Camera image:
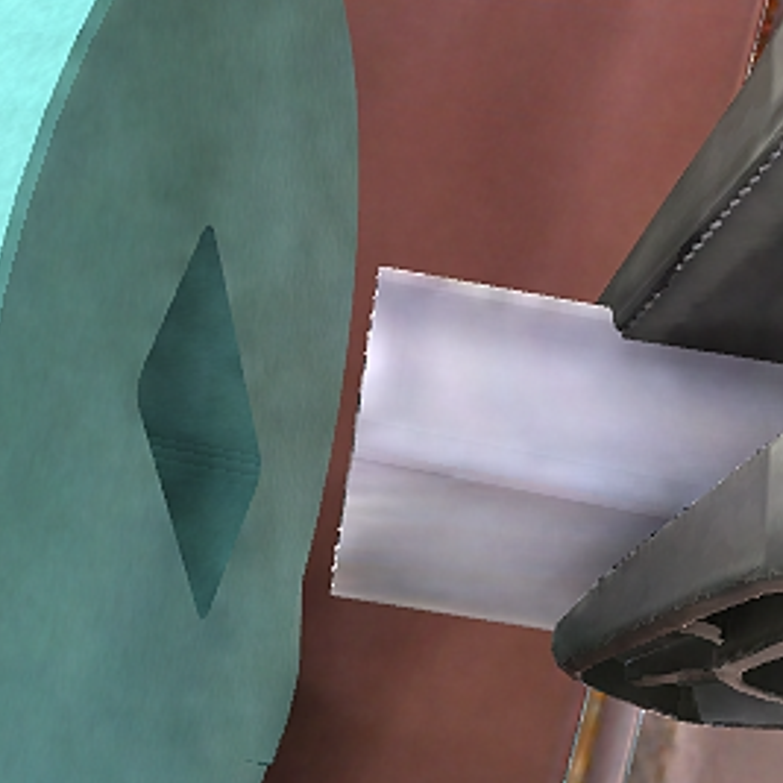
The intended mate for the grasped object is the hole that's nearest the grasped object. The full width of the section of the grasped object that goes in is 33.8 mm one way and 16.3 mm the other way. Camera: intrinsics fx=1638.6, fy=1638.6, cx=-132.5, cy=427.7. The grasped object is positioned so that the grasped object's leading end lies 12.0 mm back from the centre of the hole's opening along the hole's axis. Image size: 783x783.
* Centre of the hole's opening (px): [206, 434]
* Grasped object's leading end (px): [352, 443]
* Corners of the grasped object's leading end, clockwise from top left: [381, 256], [354, 444], [329, 601], [351, 442]
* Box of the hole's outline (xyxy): [133, 213, 263, 629]
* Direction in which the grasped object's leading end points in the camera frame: [-0.95, -0.14, 0.28]
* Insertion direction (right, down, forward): [-0.86, -0.17, 0.48]
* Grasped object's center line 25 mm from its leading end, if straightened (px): [677, 500]
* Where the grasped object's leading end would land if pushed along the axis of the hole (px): [216, 419]
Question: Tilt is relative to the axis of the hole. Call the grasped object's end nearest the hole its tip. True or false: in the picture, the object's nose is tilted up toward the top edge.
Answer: False
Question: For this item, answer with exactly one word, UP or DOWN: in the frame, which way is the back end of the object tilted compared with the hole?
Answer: UP
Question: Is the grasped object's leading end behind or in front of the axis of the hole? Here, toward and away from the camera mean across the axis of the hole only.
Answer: Behind
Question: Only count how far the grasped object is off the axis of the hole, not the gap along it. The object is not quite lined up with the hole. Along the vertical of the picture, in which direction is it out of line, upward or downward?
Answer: Upward
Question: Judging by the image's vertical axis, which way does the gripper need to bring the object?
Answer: Down
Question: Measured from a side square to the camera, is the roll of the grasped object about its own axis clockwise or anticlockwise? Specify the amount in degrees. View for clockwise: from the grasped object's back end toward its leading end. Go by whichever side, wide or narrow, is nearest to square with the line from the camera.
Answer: Clockwise, 26°
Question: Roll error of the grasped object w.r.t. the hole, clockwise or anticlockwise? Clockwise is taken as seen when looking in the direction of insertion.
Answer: Anticlockwise
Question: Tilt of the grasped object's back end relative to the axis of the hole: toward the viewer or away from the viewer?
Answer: Away
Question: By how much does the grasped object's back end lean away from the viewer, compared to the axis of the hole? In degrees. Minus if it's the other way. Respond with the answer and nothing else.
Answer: 13
